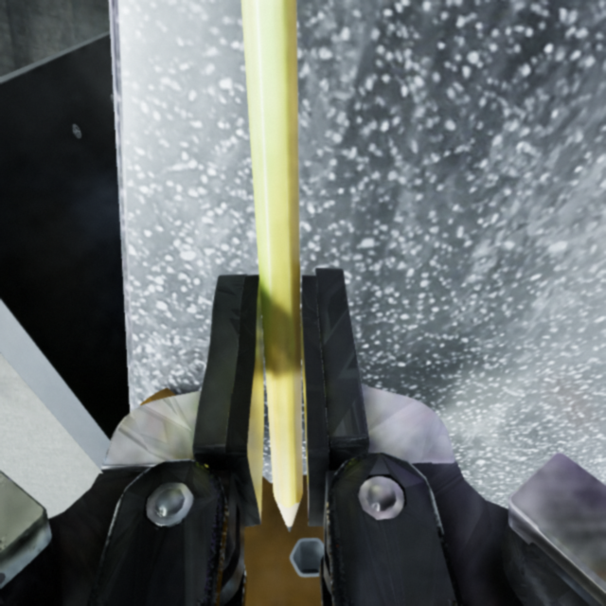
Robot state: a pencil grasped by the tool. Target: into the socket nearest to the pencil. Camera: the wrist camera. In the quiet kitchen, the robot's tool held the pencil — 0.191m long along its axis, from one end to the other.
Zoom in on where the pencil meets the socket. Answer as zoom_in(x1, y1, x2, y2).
zoom_in(220, 440, 380, 600)
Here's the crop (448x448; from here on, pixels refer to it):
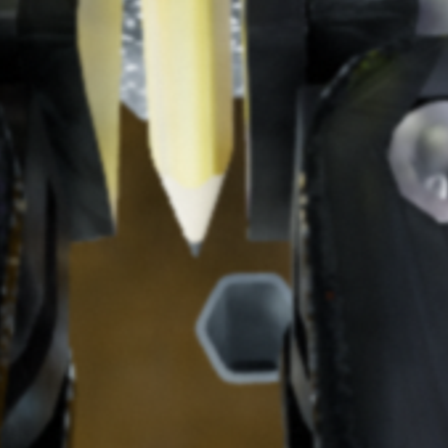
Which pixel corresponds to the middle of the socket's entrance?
x=252, y=326
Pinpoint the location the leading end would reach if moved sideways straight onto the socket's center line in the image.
x=251, y=297
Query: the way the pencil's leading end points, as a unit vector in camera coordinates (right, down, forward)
[0.01, 0.85, 0.52]
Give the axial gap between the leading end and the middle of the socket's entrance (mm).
6
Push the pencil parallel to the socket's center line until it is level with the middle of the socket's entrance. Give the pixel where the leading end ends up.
x=198, y=283
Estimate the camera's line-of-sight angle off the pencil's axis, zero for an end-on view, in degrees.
32.2
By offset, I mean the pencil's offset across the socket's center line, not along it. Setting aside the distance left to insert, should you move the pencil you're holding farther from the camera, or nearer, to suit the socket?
Nearer
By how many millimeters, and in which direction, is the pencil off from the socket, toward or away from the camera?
4 mm away from the camera
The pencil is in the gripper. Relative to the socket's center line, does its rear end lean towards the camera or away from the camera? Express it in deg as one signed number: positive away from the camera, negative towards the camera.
6.2
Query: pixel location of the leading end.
x=196, y=254
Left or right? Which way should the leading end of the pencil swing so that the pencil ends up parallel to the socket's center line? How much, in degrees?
0.8° right
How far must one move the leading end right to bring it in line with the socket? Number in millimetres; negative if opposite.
5
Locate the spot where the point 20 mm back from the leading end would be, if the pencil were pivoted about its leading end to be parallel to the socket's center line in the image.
x=188, y=142
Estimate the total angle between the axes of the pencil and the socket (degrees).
6.2
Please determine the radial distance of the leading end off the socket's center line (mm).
7
